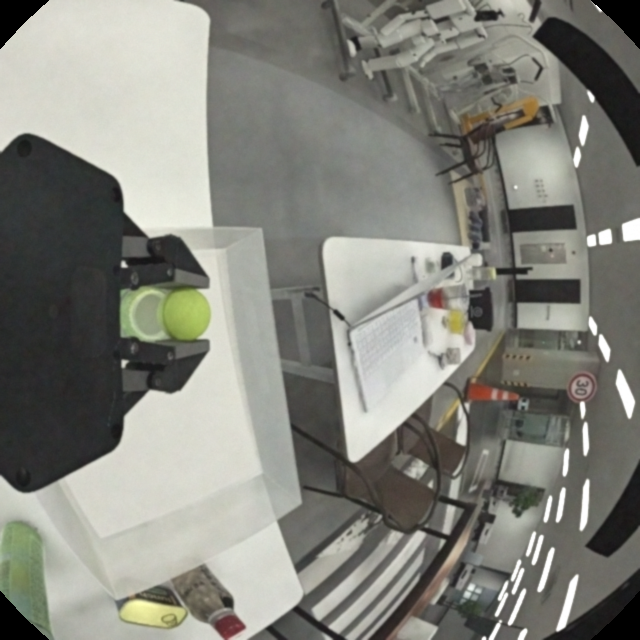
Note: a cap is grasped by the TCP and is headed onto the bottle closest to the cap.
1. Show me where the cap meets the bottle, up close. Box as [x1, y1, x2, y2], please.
[110, 250, 260, 400]
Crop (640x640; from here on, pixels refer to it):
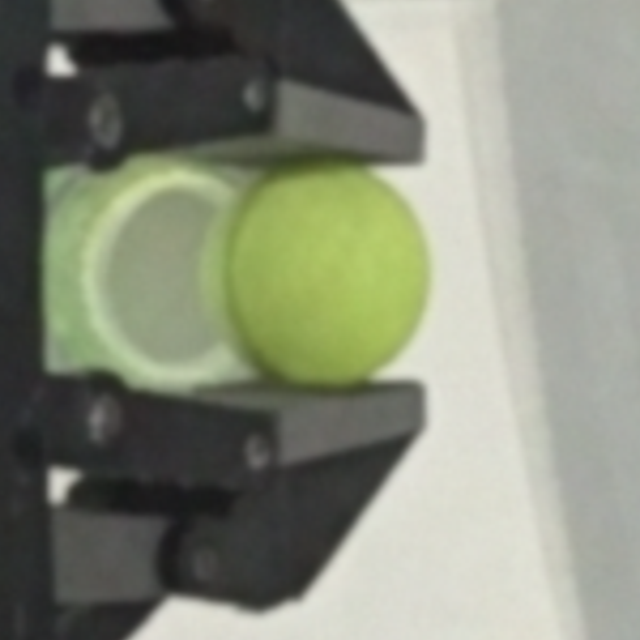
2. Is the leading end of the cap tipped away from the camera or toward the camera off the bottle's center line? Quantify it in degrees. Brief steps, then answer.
Leading end at (304, 274)
10 mm back along its center line: (327, 274)
If it were straight, that would be at (327, 275)
The difference has a component of 0.4 px toward the camera
At about 7.08 px/mm, that's 0.4 / 7.08 = 0.1 mm
Its back end leans asin(0.1 / 10) = 1° that way, so its leading end points away from the camera
=> away, 1°
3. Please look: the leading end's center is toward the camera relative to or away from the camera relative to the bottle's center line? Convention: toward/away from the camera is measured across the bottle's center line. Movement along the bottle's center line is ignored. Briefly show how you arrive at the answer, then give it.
Leading end at (304, 274), bottle at (196, 278)
Gap along the axis ≈ 4.6 mm
Pushed straight on, it lands at (294, 274)
Its miss has a component of 97.5 px away from the camera
Scale that way ≈ 6.75 px/mm
Offset = 97.5 / 6.75 = 14.4 mm
=> away
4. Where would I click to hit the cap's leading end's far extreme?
(402, 278)
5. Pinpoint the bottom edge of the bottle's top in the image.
(194, 374)
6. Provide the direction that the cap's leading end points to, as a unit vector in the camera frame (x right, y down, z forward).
[-0.71, -0.01, 0.70]
